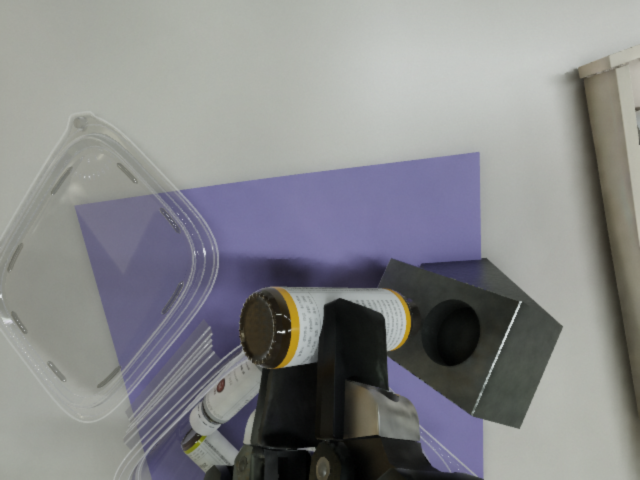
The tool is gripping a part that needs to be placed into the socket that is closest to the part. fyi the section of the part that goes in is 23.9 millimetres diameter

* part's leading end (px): (402, 318)
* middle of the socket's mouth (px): (448, 331)
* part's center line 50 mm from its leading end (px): (309, 324)
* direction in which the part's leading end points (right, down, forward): [0.76, 0.10, 0.65]
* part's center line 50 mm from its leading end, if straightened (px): (306, 277)
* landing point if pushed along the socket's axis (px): (419, 325)
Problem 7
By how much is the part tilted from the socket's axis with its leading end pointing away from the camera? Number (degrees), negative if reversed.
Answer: 10
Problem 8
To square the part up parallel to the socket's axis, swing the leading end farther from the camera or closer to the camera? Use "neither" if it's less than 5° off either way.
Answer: closer
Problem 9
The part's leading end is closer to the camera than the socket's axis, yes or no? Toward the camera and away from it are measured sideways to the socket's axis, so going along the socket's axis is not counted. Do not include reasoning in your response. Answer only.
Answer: no
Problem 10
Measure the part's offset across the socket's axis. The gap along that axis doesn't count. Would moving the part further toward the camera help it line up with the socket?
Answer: Yes
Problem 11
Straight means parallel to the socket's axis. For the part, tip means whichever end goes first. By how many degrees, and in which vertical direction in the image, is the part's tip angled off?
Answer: 16° up
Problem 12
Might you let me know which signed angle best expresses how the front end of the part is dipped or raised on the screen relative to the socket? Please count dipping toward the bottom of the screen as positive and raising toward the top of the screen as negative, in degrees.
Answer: -16°
